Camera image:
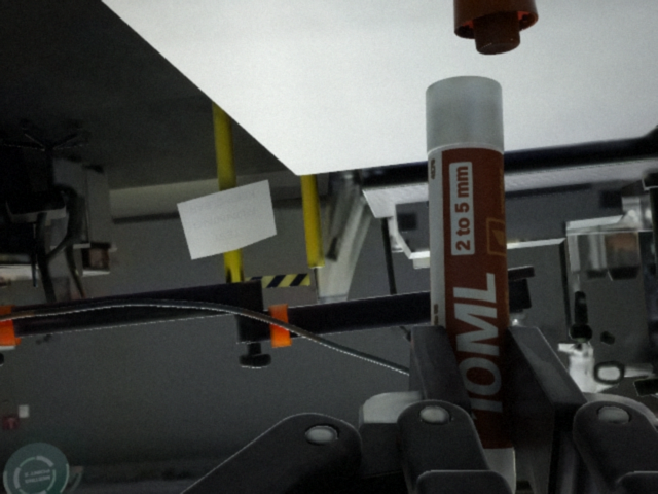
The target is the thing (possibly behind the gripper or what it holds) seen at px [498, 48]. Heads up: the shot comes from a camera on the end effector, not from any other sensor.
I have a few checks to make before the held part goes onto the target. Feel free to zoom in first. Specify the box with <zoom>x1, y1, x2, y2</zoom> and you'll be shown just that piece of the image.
<zoom>280, 0, 560, 280</zoom>
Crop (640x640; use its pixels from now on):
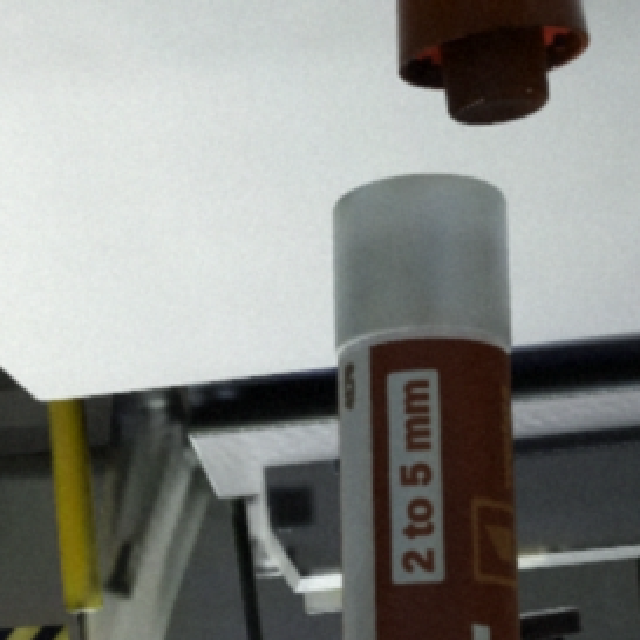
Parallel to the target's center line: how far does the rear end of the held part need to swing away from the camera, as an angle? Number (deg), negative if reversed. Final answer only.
+8.7
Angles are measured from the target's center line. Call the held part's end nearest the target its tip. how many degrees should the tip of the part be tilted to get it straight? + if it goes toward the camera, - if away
+8.7°
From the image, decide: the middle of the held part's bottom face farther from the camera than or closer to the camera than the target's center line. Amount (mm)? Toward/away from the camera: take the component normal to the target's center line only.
4 mm farther
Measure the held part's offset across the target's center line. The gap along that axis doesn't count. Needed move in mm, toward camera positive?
4 mm
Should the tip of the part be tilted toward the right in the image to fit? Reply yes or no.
no
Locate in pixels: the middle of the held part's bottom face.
[418, 206]
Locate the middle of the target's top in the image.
[499, 111]
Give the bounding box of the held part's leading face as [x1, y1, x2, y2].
[332, 171, 506, 237]
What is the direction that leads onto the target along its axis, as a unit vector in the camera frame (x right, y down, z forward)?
[-0.10, -0.99, 0.05]
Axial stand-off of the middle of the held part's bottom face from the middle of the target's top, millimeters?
7 mm
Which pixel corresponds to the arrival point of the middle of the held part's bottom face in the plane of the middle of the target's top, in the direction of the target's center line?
[410, 136]
